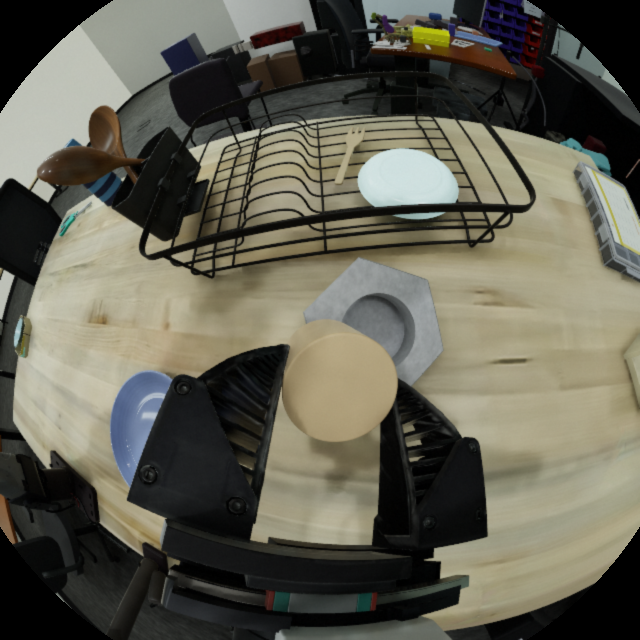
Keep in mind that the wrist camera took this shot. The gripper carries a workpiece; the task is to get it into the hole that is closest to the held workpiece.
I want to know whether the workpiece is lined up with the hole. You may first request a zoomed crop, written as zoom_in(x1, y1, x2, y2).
zoom_in(170, 150, 510, 490)
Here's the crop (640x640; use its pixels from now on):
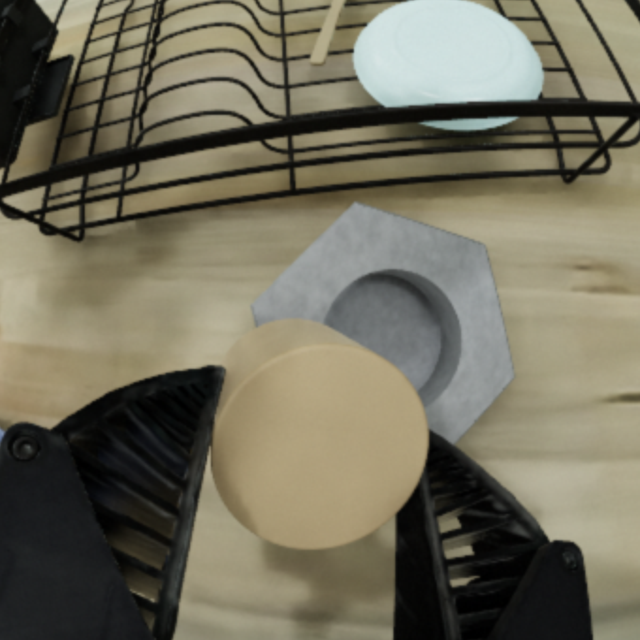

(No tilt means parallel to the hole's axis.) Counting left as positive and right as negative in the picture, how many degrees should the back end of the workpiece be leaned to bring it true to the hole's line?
4°

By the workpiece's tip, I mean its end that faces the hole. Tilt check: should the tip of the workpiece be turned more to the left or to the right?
right
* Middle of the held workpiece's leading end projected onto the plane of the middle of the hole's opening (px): (287, 389)
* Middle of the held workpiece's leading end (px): (291, 397)

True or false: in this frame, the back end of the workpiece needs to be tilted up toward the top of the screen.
True
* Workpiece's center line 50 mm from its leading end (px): (319, 446)
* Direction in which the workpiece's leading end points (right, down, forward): [-0.13, -0.11, 0.98]
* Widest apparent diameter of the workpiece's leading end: 158 px
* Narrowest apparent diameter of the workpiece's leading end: 150 px
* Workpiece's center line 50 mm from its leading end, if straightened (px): (306, 429)
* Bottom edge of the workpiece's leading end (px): (290, 470)
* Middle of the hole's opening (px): (393, 344)

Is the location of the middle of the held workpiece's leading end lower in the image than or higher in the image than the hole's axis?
Lower

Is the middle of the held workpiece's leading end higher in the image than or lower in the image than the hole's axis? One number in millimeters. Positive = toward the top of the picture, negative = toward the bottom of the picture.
-18
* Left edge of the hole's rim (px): (320, 344)
